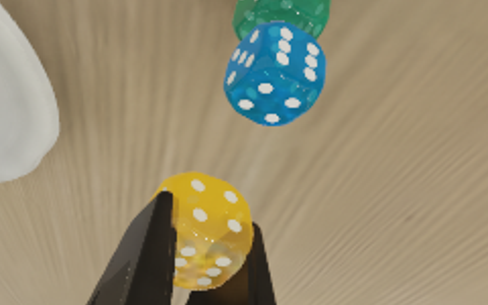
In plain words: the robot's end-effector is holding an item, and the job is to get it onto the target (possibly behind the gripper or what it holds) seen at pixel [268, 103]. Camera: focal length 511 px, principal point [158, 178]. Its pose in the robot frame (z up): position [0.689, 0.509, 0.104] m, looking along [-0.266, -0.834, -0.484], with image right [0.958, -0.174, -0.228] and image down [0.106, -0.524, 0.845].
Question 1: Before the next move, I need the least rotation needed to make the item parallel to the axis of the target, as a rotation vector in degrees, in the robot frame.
[12, -15, 0]

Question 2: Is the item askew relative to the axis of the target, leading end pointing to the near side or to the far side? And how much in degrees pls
Far side, 15 degrees

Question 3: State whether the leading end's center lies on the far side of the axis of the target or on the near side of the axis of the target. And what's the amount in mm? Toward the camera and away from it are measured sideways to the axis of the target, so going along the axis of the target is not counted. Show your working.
Leading end at [192, 199], target at [268, 103]
Gap along the axis ≈ 19.8 mm
Pushed straight on, it lands at [213, 109]
Its miss has a component of 14.9 px to the far side
Scale that way ≈ 3.42 px/mm
Offset = 14.9 / 3.42 = 4.4 mm
Answer: Far side, 4.4 mm

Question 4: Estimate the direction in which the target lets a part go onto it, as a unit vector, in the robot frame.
[0.00, 0.00, -1.00]

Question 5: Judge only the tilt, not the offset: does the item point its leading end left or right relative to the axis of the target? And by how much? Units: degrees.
Left, 13 degrees

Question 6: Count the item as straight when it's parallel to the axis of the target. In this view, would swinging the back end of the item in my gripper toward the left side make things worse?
No

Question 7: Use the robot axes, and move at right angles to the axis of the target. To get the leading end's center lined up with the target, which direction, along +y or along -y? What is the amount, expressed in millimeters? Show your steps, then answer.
Move right ≈ 9.9 mm, along [0.99, -0.16, 0.00]
Move to the far side ≈ -4.4 mm, along [-0.16, -0.99, 0.00]
y: 9.9 × -0.16 + -4.4 × -0.99 = 2.8 mm
Answer: +y, 2.8 mm

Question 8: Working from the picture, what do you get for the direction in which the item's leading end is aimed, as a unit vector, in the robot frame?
[-0.26, -0.21, -0.94]

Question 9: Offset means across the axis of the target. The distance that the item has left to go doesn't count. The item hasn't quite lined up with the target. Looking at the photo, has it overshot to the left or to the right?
It has overshot to the left.

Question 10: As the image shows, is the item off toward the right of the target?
No
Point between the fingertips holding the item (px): [197, 224]
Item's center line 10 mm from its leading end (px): [195, 246]
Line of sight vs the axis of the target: 51 degrees
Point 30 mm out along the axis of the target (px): [244, 256]
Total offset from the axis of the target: 10.8 mm
